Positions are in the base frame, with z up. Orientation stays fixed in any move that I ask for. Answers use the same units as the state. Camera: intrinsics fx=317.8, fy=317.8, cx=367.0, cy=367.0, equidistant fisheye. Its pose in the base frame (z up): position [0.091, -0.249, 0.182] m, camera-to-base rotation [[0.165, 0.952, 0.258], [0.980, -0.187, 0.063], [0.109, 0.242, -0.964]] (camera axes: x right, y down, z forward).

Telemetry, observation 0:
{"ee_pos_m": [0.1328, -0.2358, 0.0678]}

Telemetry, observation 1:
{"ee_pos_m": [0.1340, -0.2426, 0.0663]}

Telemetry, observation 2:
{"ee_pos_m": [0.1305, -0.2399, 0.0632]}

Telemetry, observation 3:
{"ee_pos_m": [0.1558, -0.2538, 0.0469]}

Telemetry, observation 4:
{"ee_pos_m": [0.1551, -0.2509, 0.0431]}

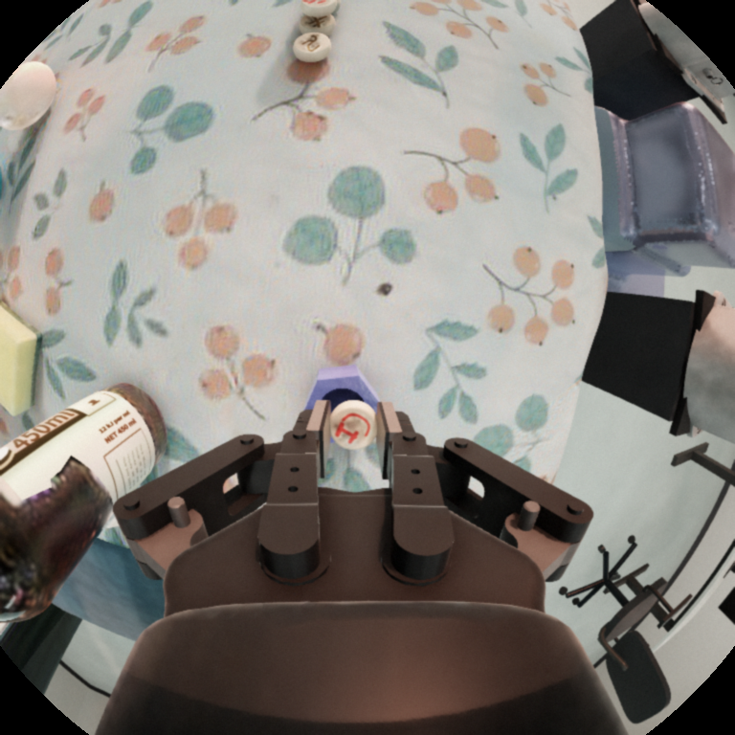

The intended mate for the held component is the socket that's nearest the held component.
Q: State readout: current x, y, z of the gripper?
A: [0.1551, -0.2509, 0.0431]
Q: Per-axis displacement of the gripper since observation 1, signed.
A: [0.0211, -0.0083, -0.0232]
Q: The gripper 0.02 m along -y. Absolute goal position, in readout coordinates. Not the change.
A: [0.1551, -0.2709, 0.0431]
